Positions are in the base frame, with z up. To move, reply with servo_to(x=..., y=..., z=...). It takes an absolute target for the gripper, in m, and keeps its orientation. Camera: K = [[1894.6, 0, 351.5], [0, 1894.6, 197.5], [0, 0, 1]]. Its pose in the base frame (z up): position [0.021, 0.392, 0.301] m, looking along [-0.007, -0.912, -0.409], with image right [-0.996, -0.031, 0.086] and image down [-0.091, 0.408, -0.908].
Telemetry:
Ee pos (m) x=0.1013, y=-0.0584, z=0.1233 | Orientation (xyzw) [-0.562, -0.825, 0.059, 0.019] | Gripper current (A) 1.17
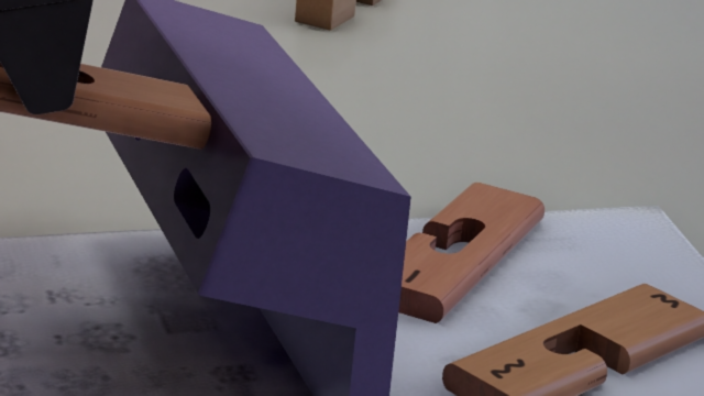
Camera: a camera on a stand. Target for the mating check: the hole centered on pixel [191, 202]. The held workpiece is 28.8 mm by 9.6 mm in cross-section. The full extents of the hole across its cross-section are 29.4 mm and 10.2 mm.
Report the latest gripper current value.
1.17 A

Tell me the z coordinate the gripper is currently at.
0.1233 m

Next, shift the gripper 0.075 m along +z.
servo_to(x=0.1013, y=-0.0584, z=0.1983)

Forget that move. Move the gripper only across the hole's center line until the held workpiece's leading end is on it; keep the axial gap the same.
servo_to(x=0.1005, y=-0.0414, z=0.1063)
